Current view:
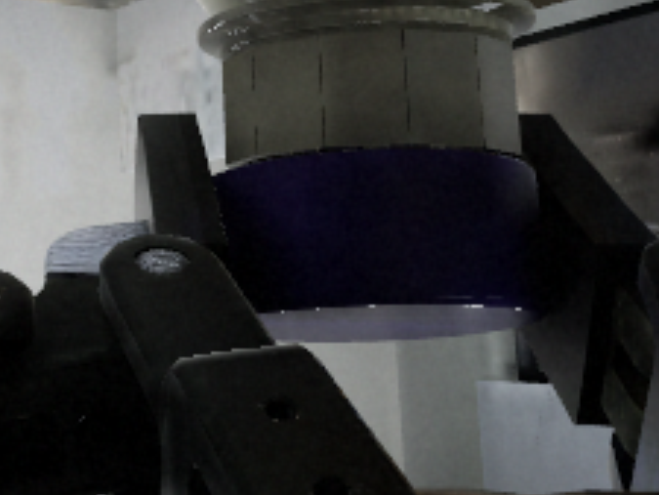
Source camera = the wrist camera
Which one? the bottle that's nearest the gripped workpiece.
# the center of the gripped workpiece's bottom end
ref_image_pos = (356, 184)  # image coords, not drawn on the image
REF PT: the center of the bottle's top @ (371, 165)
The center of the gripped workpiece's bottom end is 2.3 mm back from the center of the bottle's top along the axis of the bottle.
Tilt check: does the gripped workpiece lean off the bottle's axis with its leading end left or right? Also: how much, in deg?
Left, 1°

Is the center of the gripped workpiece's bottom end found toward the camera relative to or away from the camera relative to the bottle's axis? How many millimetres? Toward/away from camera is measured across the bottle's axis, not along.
Hard to tell from this view: probably between 7 mm toward and 6 mm away. A closer look or another angle would help.

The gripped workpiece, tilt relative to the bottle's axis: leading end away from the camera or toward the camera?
Away

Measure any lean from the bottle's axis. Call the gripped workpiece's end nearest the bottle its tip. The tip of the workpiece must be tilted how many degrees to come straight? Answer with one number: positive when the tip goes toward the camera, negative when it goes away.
+6°

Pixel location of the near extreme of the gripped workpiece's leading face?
(353, 144)

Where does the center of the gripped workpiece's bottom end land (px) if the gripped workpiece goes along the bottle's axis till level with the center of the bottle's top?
(355, 165)

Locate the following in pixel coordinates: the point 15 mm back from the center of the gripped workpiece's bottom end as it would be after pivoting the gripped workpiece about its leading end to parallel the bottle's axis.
(364, 310)
